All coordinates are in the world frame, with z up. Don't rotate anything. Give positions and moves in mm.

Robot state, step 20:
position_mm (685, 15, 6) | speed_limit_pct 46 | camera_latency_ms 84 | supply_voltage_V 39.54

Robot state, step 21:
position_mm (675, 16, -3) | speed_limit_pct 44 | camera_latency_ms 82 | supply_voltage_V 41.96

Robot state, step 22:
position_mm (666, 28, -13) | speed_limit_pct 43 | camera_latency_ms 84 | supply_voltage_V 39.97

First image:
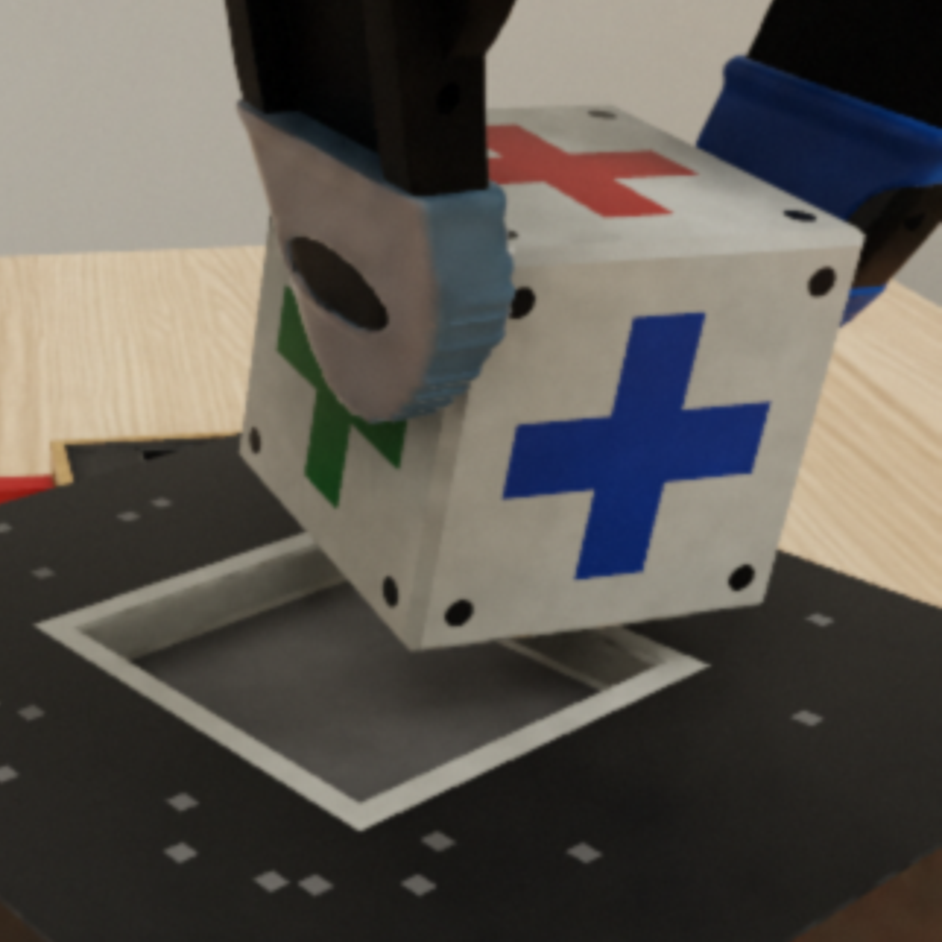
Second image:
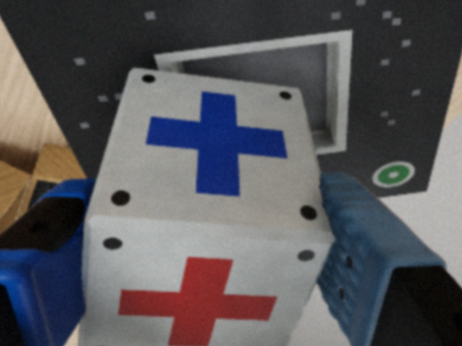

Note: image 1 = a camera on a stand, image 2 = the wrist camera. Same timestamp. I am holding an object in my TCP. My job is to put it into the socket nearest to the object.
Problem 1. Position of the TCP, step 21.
(675, 16, -3)

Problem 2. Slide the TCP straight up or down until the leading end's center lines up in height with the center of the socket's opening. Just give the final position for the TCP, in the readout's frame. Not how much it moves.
(666, 28, -25)

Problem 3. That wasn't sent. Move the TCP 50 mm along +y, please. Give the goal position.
(666, 78, -13)
